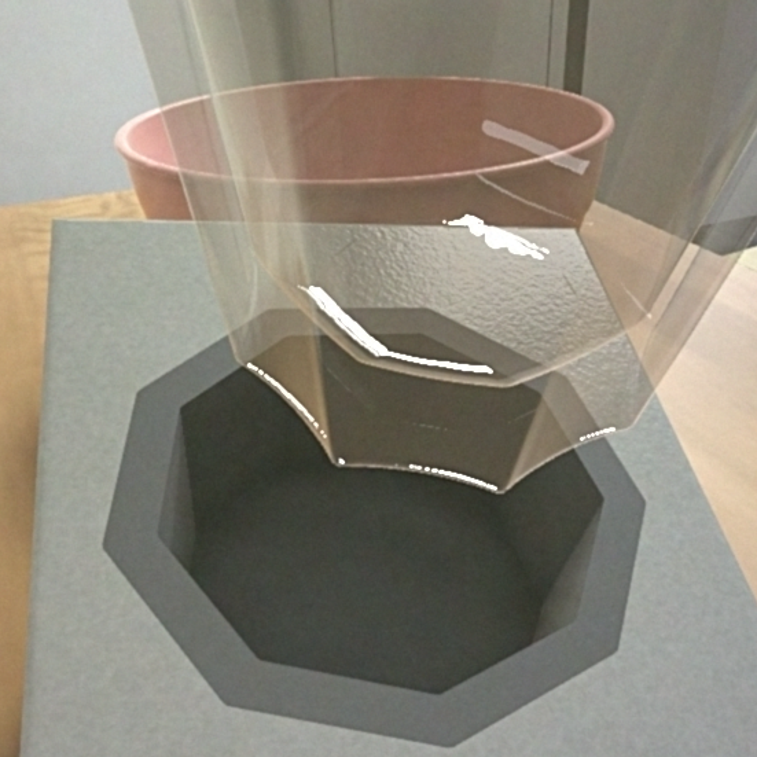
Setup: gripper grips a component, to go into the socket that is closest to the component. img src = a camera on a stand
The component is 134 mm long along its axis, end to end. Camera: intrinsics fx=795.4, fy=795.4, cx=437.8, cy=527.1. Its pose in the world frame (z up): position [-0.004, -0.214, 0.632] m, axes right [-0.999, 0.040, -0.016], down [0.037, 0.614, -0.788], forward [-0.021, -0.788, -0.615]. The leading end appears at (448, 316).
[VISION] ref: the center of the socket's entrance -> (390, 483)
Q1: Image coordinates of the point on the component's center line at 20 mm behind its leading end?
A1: (462, 218)
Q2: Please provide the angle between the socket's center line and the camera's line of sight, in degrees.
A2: 38
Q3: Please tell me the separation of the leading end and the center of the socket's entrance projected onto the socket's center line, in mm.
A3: 20.2
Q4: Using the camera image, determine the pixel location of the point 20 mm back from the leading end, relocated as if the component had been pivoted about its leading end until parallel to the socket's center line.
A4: (474, 209)
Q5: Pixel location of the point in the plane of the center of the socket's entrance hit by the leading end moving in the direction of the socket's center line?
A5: (428, 399)
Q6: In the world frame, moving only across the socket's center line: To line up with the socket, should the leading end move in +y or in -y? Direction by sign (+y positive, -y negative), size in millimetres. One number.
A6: 19.5
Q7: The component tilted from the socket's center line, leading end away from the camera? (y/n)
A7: yes
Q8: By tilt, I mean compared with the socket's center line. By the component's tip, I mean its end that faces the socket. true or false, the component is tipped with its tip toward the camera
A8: false
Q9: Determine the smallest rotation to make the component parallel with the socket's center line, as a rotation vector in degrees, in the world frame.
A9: [7, -5, 3]
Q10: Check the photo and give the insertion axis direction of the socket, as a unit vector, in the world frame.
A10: [0.18, -0.31, -0.94]
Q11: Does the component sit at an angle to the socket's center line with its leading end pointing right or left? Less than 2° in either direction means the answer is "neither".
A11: right
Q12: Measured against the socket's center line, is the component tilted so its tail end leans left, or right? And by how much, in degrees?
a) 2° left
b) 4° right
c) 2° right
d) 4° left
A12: d
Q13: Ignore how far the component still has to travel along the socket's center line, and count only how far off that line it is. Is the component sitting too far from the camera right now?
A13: Yes
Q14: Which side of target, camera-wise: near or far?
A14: Far.
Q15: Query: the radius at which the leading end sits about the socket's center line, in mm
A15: 21.4
